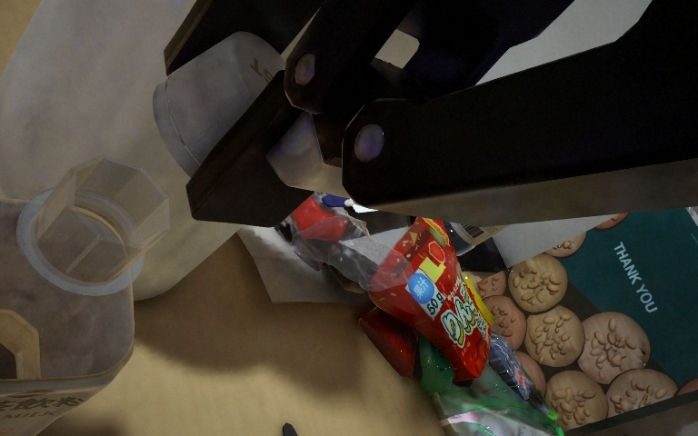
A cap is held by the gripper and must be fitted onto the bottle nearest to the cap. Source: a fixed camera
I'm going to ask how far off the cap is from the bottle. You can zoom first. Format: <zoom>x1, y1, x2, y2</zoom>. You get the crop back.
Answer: <zoom>0, 0, 350, 350</zoom>
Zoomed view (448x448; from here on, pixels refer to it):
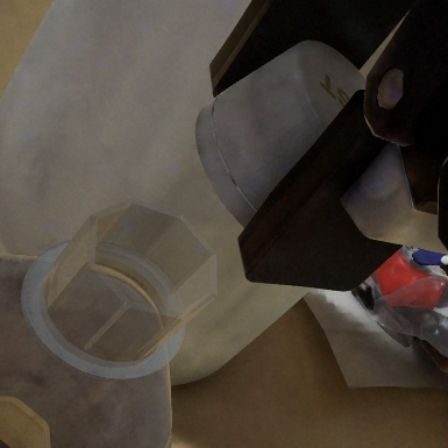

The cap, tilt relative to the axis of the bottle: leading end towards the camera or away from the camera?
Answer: towards

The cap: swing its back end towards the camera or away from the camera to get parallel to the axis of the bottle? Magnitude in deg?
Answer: towards, 7 deg

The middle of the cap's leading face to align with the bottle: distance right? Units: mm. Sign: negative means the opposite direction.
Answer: -4.5

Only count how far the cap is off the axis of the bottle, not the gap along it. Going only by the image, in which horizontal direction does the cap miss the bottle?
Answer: Rightward

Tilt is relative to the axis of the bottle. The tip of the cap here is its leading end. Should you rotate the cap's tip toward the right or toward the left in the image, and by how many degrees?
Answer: Toward the right, 9°

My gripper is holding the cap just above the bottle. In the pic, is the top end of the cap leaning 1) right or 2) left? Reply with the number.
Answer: 1

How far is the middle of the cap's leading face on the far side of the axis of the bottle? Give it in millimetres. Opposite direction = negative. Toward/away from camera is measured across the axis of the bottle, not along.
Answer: 6.9

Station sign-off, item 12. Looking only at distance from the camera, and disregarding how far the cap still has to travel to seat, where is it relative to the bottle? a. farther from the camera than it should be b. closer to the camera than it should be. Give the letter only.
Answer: a
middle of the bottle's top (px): (157, 257)
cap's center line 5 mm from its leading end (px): (288, 164)
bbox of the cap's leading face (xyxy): [195, 99, 328, 258]
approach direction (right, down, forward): [-0.69, 0.49, 0.53]
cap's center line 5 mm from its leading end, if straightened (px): (283, 162)
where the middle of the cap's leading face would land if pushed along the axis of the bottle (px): (194, 253)
